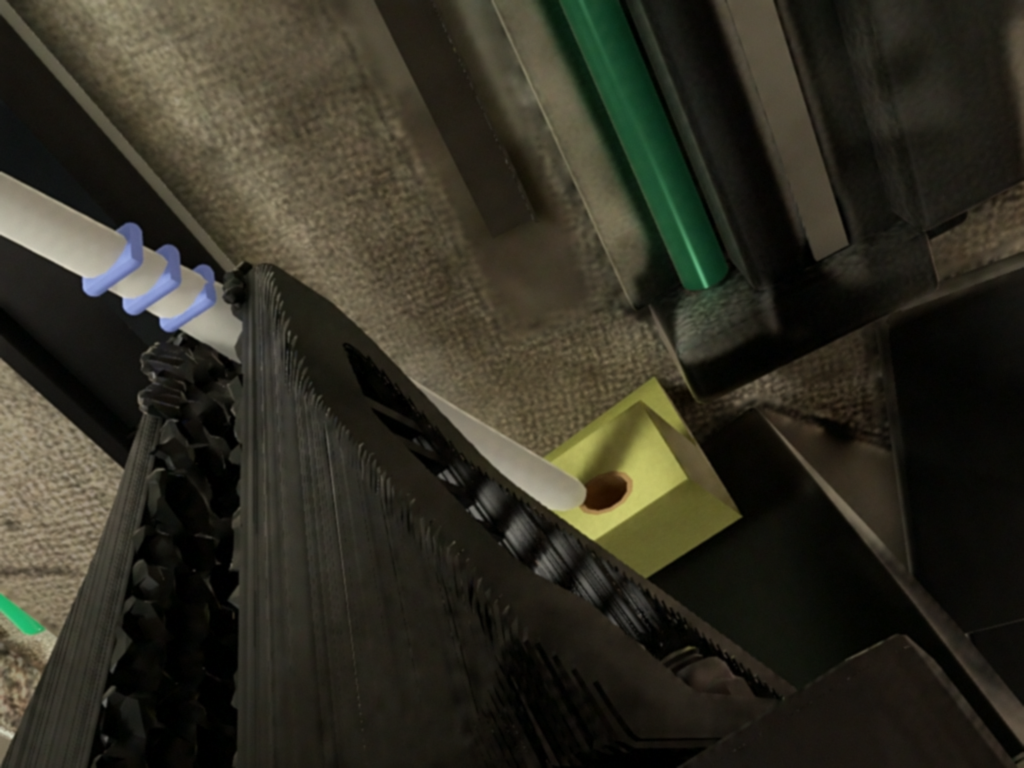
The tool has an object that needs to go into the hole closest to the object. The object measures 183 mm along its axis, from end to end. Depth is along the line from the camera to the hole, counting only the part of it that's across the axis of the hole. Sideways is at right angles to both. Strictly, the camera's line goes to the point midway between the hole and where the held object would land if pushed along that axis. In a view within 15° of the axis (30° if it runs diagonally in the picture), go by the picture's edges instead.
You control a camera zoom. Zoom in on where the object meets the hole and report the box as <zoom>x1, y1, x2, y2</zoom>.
<zoom>470, 390, 670, 590</zoom>
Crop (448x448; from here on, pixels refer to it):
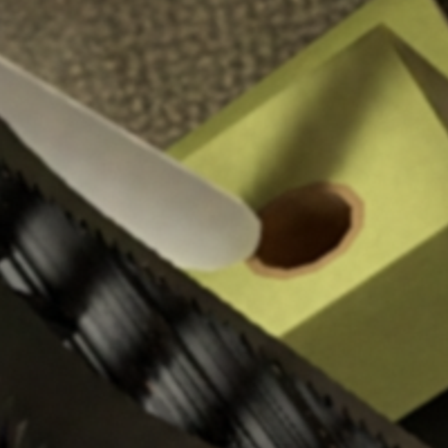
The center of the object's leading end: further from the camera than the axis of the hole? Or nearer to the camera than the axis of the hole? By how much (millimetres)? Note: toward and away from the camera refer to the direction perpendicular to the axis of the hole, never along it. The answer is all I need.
3.9 mm further
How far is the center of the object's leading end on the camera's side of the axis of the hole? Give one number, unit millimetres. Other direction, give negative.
-3.9
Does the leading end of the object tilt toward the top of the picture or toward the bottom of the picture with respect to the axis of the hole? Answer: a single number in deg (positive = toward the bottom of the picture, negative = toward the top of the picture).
1
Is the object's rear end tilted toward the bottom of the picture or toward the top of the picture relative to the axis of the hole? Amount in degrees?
1 deg up
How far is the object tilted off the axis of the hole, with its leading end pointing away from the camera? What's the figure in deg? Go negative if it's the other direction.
-1
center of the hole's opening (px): (301, 230)
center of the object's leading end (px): (238, 249)
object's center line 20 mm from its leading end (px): (143, 201)
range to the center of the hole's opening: 18.8 cm
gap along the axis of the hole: 2.6 mm
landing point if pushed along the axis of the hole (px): (249, 254)
